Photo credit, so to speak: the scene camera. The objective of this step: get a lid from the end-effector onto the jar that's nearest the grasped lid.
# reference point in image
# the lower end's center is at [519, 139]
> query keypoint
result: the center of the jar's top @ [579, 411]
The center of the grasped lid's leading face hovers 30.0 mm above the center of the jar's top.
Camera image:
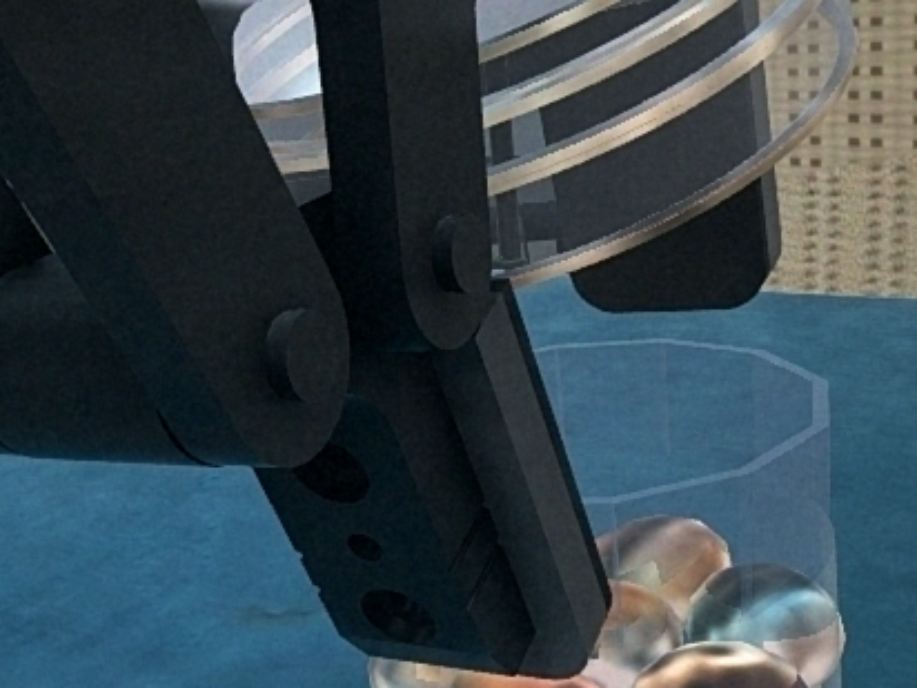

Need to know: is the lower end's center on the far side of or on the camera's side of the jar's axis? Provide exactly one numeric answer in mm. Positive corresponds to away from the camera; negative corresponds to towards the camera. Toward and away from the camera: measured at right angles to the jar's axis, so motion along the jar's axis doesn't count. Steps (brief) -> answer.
Lower end at [519, 139], jar at [579, 411]
Gap along the axis ≈ 30.0 mm
Pushed straight on, it lands at [547, 453]
Its miss has a component of 38.4 px towards the camera
Scale that way ≈ 3.48 px/mm
Offset = 38.4 / 3.48 = 11.0 mm
Answer: -11.0

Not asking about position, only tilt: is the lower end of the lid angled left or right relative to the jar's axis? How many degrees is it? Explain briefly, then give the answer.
Lower end at [519, 139]
10 mm back along its center line: [487, 32]
If it were straight, that would be at [509, 20]
The difference has a component of 22.9 px left
At about 12.06 px/mm, that's 22.9 / 12.06 = 1.9 mm
Its top leans asin(1.9 / 10) = 11° that way, so its lower end points right
Answer: right, 11°

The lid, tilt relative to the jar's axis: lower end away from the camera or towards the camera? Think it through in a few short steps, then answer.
If it were straight, the lid would be seen about 81° from end-on
It's seen about 68° from end-on
Its top leans 81 - 68 = 13° towards the camera, so its lower end points away from the camera
Answer: away

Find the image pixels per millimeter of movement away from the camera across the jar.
3.3

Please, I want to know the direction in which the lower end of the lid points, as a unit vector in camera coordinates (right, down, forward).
[0.39, 0.75, 0.54]
